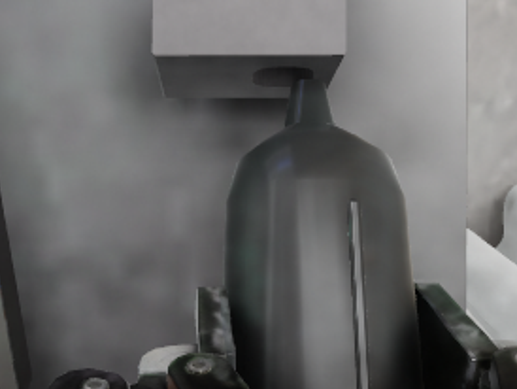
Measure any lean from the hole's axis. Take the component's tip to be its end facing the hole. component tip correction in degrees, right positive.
2
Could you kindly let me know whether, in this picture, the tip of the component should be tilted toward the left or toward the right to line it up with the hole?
The tip should be tilted toward the right.
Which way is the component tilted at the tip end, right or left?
Left
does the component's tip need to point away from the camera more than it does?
no
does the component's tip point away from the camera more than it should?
yes
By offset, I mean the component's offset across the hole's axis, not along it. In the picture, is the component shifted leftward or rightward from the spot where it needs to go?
It's shifted rightward.
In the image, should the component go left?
Yes
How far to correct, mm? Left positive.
7 mm
